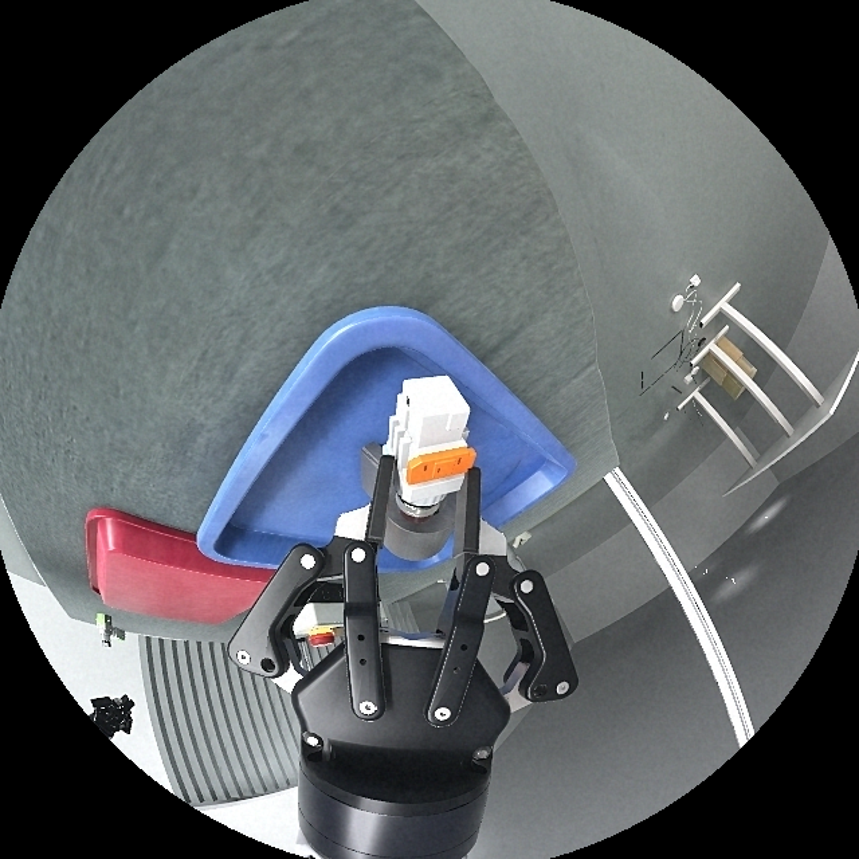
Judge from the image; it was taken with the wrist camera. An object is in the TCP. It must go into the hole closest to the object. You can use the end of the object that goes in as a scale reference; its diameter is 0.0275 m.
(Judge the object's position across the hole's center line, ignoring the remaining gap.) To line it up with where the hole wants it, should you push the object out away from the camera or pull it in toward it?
Push out
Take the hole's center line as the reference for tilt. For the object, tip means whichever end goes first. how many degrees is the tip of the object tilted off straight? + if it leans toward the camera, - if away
+2°
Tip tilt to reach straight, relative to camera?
2° away from the camera.
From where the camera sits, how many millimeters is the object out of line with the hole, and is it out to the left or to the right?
1.7 mm, to the left
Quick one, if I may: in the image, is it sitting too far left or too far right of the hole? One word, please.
left
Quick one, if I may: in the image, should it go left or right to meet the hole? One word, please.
right
